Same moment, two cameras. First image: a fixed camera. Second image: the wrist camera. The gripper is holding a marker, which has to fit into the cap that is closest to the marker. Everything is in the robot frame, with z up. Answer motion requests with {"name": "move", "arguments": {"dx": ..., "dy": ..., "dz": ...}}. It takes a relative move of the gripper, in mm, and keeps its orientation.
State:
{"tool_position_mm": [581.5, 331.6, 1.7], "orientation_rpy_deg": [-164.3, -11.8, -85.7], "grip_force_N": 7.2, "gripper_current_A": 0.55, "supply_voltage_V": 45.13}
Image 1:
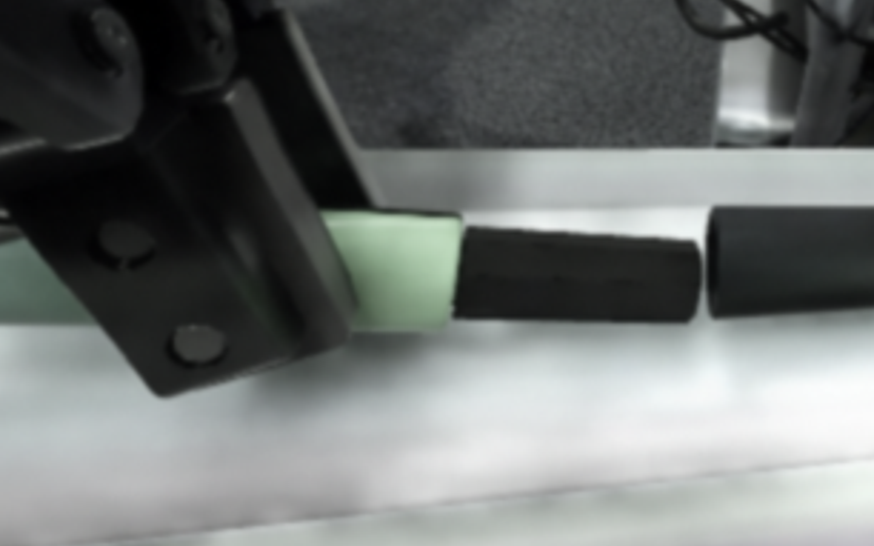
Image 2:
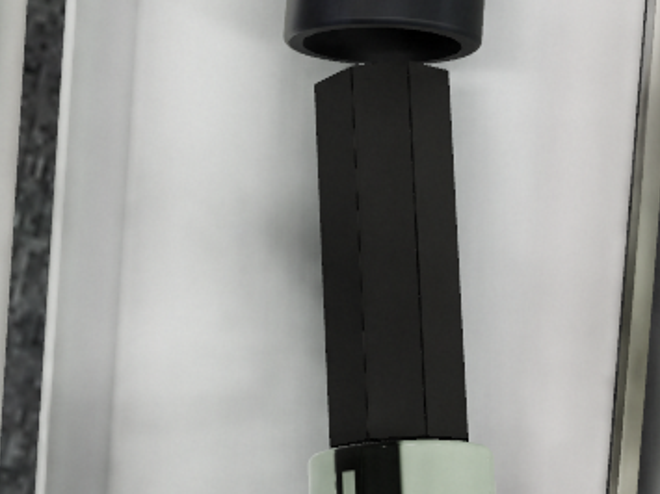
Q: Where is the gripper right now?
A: [581.5, 331.6, 1.7]
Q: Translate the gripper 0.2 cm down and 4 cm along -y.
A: {"name": "move", "arguments": {"dx": 0.0, "dy": -40.0, "dz": -2.0}}
